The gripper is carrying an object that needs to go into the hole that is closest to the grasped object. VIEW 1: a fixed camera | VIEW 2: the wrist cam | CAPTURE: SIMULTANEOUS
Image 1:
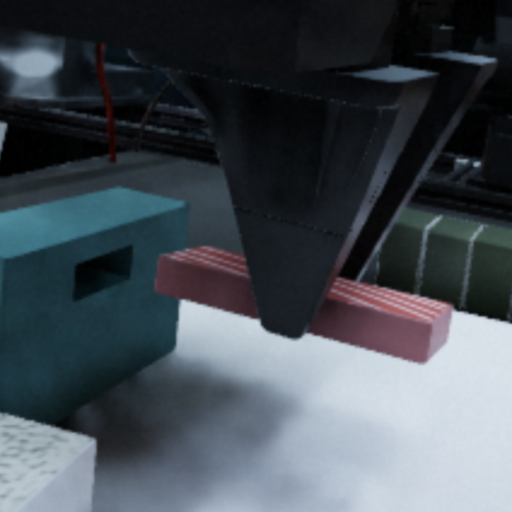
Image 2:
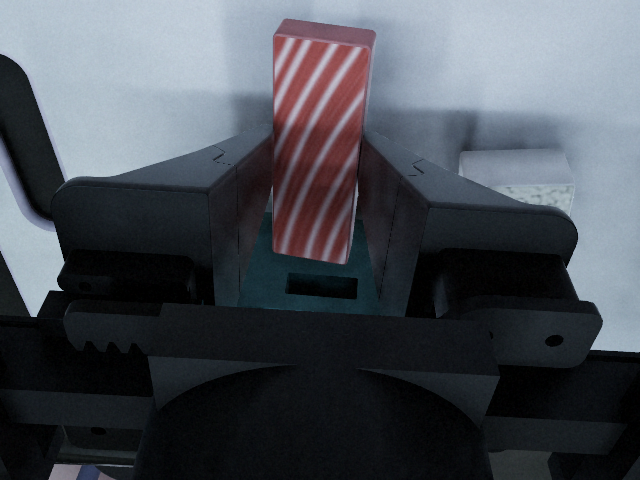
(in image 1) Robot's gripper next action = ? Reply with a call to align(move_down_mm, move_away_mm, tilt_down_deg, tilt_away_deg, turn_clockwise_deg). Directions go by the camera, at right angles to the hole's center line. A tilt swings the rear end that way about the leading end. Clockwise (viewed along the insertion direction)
align(6.6, -1.1, 0, 1, -6)
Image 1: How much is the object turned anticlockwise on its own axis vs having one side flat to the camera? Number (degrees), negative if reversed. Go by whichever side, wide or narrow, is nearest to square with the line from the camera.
14.7
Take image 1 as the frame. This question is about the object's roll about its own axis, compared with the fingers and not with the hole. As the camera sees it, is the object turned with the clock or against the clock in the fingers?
with
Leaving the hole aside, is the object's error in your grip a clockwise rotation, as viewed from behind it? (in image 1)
Yes
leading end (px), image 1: (180, 267)
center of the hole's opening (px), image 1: (104, 271)
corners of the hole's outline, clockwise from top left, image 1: (75, 264), (133, 244), (130, 278), (72, 302)
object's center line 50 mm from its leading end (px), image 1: (345, 309)
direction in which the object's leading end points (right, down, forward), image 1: [-0.92, -0.17, 0.36]
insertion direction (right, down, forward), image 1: [-0.93, -0.18, 0.34]
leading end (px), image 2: (312, 249)
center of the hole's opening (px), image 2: (321, 285)
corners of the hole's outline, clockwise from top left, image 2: (288, 272), (357, 278), (356, 299), (284, 293)
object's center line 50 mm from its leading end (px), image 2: (320, 118)
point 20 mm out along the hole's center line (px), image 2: (323, 244)
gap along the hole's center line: 22.5 mm
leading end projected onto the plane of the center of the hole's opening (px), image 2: (310, 296)
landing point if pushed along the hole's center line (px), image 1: (113, 250)
